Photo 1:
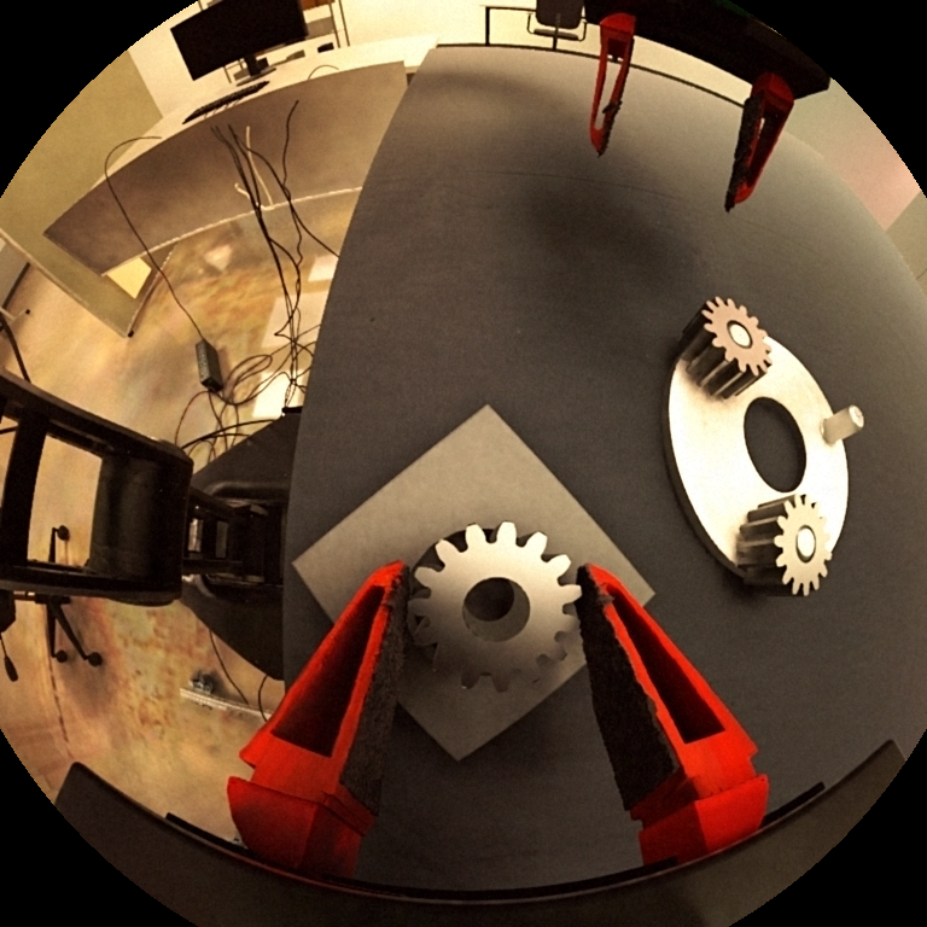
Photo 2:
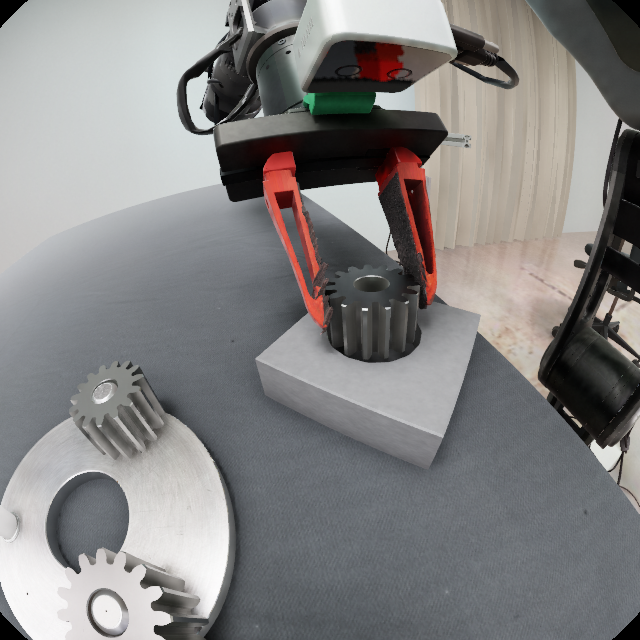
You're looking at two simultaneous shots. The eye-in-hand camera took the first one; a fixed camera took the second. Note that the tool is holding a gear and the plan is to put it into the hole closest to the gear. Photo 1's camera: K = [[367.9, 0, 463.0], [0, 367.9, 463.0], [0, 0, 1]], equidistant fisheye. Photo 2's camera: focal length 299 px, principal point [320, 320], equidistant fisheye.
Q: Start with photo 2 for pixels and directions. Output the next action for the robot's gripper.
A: Swing the gear's rear end 2 degrees right, pivoting on its leading end. Move the gear 3.3 mm away from the camera. Then slide it straight in.
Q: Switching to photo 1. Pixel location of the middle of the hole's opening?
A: [480, 604]
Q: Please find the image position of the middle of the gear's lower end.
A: [489, 596]
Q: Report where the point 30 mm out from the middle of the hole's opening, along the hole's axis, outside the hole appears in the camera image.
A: [483, 618]
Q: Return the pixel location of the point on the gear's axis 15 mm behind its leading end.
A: [493, 603]
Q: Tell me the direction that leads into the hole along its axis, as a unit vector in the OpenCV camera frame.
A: [0.02, 0.27, 0.96]
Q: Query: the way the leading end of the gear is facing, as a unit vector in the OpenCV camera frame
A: [0.00, 0.24, 0.97]
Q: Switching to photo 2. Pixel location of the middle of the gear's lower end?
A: [371, 330]
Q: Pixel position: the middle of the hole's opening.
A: [374, 330]
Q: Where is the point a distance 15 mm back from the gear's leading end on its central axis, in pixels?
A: [371, 303]
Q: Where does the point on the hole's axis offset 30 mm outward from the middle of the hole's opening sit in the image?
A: [376, 274]
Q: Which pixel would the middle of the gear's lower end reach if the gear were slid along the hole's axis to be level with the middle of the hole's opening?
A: [371, 334]
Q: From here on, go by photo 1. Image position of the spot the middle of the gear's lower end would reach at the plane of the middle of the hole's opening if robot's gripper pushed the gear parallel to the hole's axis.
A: [488, 596]
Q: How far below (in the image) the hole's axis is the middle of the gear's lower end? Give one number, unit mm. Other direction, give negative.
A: -2.4
